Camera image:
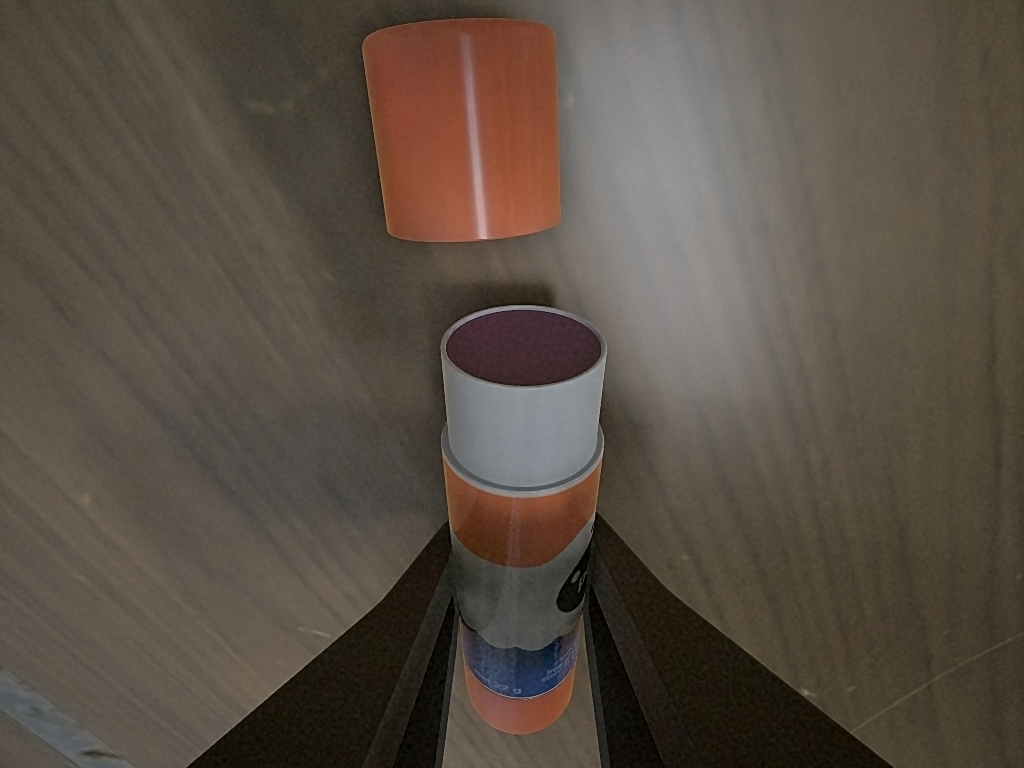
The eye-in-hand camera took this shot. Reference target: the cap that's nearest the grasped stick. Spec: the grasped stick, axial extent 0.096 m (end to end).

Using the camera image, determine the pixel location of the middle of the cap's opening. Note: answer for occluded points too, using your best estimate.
(474, 223)
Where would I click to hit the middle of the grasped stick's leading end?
(523, 340)
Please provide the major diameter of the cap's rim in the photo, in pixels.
161 px
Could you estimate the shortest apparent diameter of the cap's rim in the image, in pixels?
28 px
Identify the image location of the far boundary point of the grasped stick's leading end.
(519, 304)
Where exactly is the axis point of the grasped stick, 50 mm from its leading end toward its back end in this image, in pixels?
(520, 558)
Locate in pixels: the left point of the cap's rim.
(394, 228)
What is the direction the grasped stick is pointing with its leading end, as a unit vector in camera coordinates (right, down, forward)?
[0.00, -0.82, -0.57]
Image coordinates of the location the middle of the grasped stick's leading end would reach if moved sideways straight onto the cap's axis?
(481, 311)
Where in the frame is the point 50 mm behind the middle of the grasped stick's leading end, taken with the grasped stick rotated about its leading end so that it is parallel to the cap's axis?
(535, 586)
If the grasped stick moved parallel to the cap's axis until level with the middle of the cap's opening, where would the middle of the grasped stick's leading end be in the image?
(518, 240)
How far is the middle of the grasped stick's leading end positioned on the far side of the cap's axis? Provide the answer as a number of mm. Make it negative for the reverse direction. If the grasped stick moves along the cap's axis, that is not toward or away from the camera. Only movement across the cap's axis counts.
-15
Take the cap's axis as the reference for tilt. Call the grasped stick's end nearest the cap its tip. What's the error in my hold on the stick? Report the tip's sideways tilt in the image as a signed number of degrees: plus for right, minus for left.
3°
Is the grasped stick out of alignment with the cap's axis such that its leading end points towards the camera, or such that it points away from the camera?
Towards
